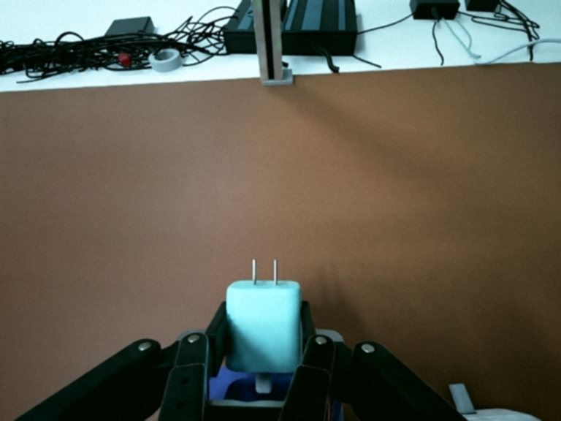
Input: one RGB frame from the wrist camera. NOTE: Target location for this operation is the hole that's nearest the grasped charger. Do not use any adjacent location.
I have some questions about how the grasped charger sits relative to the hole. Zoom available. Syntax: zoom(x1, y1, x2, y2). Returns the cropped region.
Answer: zoom(120, 181, 360, 421)
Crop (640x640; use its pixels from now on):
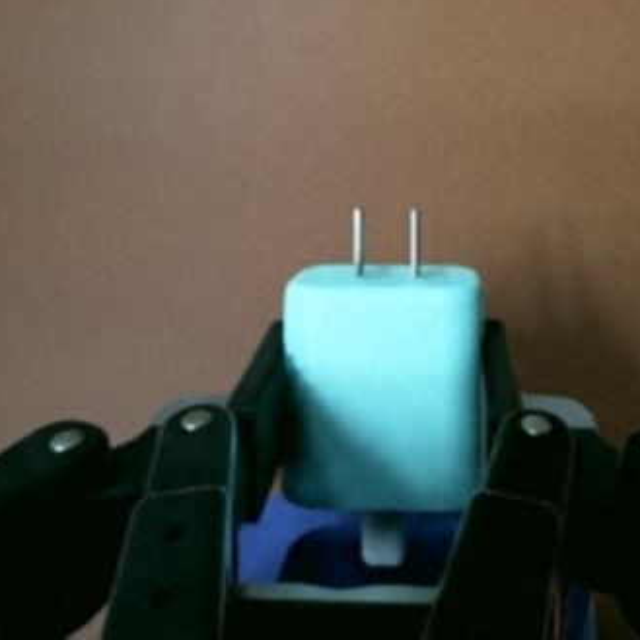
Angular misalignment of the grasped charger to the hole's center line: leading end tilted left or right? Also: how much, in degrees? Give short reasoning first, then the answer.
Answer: Leading end at [383, 561]
50 mm back along its center line: [386, 320]
If it were straight, that would be at [369, 323]
The difference has a component of 17.2 px right
At about 4.56 px/mm, that's 17.2 / 4.56 = 3.8 mm
Its tail end leans asin(3.8 / 50) = 4° that way, so its leading end points left
Answer: 4 deg left
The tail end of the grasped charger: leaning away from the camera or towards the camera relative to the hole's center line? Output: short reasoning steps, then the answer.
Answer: If it were straight, the grasped charger would be seen about 58° from end-on
It's seen about 61° from end-on
Its tail end leans 61 - 58 = 3° away from the camera, so its leading end points towards the camera
Answer: Away
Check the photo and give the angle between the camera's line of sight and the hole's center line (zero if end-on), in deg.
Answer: 58
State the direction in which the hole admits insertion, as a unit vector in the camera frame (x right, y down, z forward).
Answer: [0.06, 1.00, -0.06]
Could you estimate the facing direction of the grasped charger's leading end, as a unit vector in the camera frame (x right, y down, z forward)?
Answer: [-0.01, 0.99, -0.11]
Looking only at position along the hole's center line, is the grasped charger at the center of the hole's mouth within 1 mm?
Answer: Yes
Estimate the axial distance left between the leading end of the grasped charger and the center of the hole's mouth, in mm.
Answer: 0.5
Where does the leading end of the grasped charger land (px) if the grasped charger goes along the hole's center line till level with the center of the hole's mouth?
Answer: [383, 564]
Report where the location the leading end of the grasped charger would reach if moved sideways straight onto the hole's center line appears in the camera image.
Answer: [382, 562]
